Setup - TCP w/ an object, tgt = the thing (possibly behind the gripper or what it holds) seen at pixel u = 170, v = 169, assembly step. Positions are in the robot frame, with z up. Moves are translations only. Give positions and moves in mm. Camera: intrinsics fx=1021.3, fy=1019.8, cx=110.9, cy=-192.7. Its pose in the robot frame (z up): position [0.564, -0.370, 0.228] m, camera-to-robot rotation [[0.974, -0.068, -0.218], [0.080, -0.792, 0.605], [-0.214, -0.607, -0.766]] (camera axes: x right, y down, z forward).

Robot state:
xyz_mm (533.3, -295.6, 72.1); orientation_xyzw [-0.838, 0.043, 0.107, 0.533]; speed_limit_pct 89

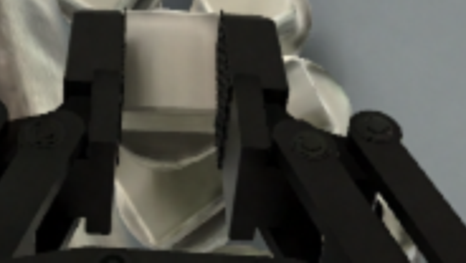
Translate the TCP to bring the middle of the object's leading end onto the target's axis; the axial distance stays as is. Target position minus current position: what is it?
(-0.7, -4.2, 0.0)

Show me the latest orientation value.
[-0.838, 0.043, 0.107, 0.533]

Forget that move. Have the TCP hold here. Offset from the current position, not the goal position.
(0.0, 0.0, 0.0)
